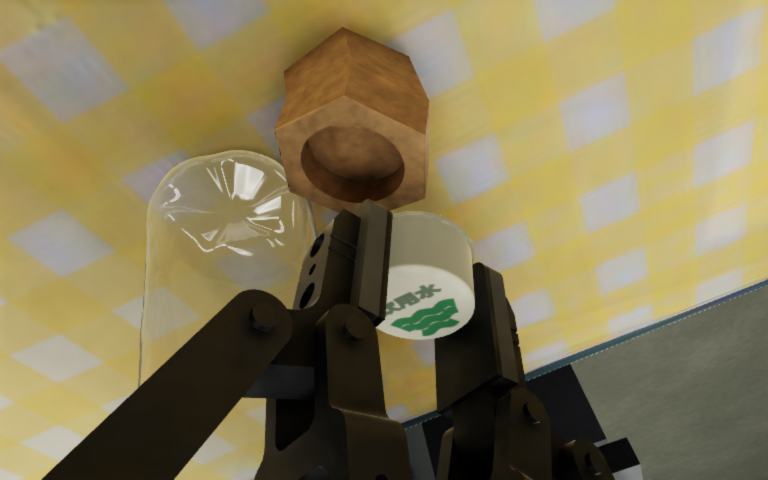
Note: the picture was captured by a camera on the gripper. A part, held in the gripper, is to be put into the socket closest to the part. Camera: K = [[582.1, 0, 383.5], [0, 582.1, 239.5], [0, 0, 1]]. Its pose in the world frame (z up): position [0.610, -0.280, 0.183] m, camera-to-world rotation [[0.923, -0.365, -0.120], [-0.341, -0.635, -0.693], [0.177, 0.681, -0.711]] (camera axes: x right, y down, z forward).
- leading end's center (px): [416, 252]
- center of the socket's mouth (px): [352, 166]
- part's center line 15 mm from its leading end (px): [413, 295]
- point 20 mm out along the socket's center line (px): [341, 213]
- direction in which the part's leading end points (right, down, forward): [0.08, -0.72, 0.69]
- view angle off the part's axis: 47°
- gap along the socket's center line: 31 mm
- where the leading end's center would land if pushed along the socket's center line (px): [424, 174]
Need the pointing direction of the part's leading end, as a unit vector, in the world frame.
[0.25, -0.05, -0.97]
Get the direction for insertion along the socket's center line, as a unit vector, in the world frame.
[0.31, 0.00, -0.95]
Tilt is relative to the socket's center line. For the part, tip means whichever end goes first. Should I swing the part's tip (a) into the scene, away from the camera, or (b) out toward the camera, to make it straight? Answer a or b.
b
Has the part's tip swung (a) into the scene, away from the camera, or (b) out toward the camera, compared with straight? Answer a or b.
a
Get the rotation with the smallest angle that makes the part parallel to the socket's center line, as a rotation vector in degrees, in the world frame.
[2, -4, 1]
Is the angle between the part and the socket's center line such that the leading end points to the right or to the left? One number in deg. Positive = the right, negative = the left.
-2
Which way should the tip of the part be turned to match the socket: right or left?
Right
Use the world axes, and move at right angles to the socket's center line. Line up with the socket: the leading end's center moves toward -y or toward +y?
+y
